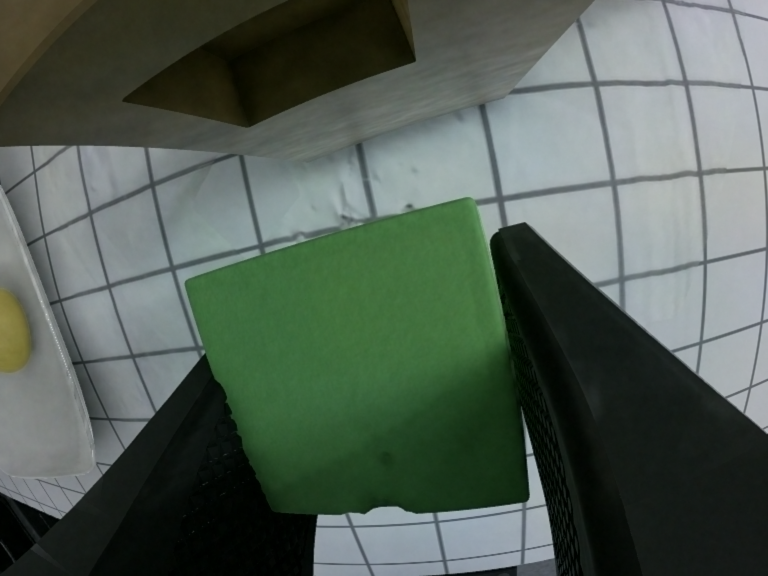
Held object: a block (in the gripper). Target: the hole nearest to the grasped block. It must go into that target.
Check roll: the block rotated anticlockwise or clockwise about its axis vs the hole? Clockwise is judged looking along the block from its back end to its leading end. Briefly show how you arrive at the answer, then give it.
Across its leading end, its midline runs from [258, 261] to [476, 201]
Matched to the hole, that would run from [252, 263] to [475, 202]
So it's rolled about 6° anticlockwise
So: anticlockwise

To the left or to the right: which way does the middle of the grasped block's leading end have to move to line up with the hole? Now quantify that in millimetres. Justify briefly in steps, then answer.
Leading end at [356, 232], hole at [296, 67]
Gap along the axis ≈ 25.7 mm
Pushed straight in, it lands at [298, 65]
Its miss has a component of 2.8 px to the right
Scale that way ≈ 7.09 px/mm
Offset = 2.8 / 7.09 = 0.4 mm
So: left, 0.4 mm

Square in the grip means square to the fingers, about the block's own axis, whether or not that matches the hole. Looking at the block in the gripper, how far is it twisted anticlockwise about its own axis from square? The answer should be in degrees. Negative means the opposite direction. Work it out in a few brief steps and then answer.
Across its leading end, its midline runs from [258, 261] to [476, 201]
Square in the fingers, that would run from [256, 262] to [476, 202]
So it's rolled about 3° anticlockwise
So: 3

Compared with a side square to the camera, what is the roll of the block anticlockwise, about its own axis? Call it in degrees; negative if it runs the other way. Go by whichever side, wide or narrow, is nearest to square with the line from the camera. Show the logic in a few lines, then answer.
Across its leading end, its midline runs from [258, 261] to [476, 201]
Square to the camera, that would run from [243, 264] to [470, 204]
So it's rolled about 19° anticlockwise
So: 19

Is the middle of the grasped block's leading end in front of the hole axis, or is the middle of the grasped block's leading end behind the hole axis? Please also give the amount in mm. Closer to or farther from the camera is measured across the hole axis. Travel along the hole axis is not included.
in front, 0.4 mm

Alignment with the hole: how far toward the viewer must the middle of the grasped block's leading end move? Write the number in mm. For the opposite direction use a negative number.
-0.4

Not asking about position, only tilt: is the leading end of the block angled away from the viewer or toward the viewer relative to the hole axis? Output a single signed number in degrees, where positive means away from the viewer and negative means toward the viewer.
6

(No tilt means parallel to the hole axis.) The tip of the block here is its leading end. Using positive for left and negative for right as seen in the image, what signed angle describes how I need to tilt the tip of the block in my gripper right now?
4°
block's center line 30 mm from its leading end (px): [409, 426]
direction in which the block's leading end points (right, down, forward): [-0.25, -0.96, -0.12]
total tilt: 7°
